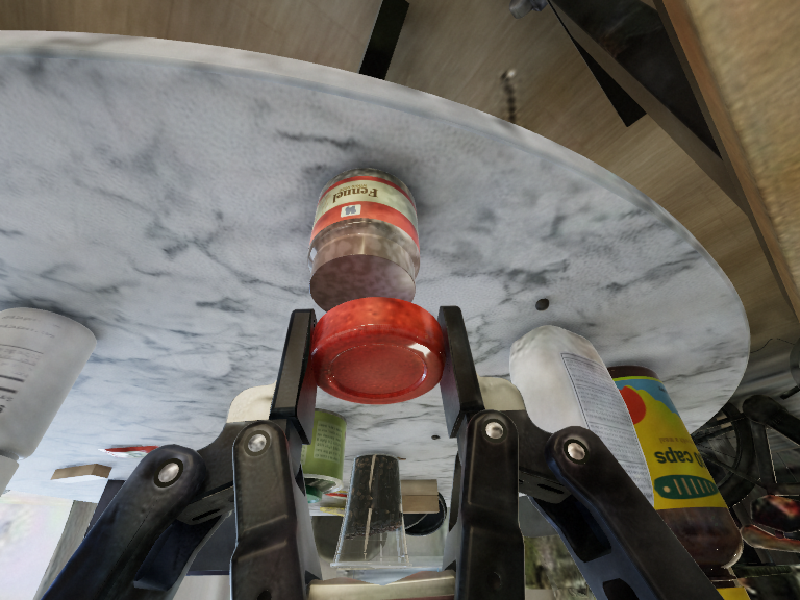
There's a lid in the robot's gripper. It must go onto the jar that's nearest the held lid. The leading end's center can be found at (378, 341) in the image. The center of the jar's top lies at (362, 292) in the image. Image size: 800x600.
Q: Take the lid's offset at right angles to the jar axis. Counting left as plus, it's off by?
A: -6.0 mm

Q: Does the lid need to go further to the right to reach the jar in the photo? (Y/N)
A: N

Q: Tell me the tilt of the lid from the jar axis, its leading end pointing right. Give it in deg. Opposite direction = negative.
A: 0

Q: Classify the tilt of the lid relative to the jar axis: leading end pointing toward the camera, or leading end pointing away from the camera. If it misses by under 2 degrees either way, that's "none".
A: away
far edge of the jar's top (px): (362, 322)
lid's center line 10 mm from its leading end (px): (378, 366)
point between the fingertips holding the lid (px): (377, 320)
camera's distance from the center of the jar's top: 13.4 cm
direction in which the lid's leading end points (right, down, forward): [-0.04, -0.73, 0.69]
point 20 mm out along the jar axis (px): (360, 337)
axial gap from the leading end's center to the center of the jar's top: 21.4 mm
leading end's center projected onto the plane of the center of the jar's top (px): (378, 292)
